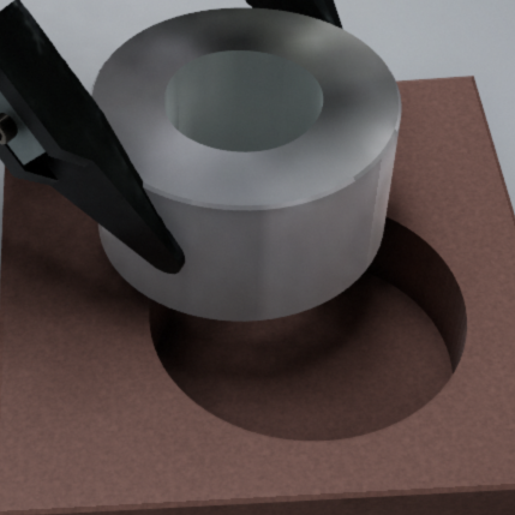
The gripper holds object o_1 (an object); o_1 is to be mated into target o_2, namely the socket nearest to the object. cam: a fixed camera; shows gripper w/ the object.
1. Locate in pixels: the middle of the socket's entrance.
[306, 311]

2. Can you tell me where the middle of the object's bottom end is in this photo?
[240, 215]

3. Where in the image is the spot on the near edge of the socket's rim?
[302, 441]

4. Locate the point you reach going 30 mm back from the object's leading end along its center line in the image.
[243, 108]

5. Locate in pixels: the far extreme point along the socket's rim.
[309, 199]

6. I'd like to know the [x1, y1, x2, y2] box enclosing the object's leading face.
[99, 122, 384, 323]

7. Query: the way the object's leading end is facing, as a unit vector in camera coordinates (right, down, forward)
[0.07, 0.61, 0.79]

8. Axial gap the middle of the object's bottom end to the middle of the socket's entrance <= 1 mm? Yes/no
yes

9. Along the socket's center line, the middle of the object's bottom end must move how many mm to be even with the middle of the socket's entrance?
0.9 mm

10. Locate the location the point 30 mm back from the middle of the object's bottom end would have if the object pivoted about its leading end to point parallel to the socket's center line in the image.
[242, 111]

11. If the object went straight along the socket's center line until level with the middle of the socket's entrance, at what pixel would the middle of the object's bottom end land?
[240, 218]

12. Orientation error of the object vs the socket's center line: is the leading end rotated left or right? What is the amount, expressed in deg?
0°

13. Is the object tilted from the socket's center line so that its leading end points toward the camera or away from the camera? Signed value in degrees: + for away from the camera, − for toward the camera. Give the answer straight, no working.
-1

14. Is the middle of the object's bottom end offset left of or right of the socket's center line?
left

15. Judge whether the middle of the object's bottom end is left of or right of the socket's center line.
left

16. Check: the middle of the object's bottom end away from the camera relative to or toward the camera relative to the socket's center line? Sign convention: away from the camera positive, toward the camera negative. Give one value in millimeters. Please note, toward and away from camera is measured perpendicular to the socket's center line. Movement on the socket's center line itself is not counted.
+26.1

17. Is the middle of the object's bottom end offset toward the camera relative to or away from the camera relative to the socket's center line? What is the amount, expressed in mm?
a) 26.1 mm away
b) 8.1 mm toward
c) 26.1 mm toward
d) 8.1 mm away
a

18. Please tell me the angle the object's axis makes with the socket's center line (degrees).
1°
